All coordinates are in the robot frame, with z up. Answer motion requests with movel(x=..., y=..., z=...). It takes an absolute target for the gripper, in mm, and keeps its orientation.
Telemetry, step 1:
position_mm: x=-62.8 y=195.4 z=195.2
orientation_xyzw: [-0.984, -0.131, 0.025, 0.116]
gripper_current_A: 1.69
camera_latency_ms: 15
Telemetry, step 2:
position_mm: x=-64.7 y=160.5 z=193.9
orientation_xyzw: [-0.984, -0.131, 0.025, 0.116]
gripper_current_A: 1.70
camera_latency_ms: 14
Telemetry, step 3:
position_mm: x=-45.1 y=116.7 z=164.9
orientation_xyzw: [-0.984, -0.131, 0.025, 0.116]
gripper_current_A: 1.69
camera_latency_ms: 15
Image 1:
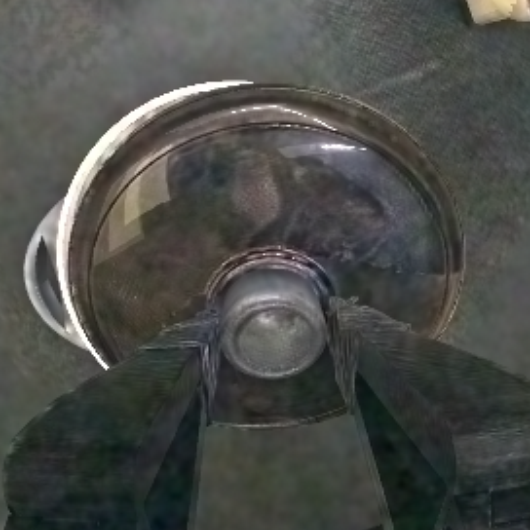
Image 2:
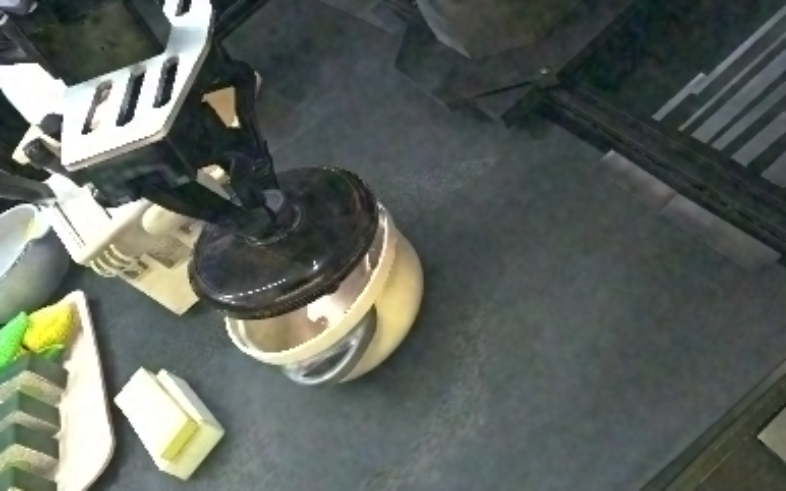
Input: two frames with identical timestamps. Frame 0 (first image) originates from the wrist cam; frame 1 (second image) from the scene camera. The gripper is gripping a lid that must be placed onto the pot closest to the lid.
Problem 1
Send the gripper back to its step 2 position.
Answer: movel(x=-64.7, y=160.5, z=193.9)
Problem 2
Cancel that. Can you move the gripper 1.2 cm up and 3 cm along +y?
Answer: movel(x=-45.1, y=146.7, z=176.9)
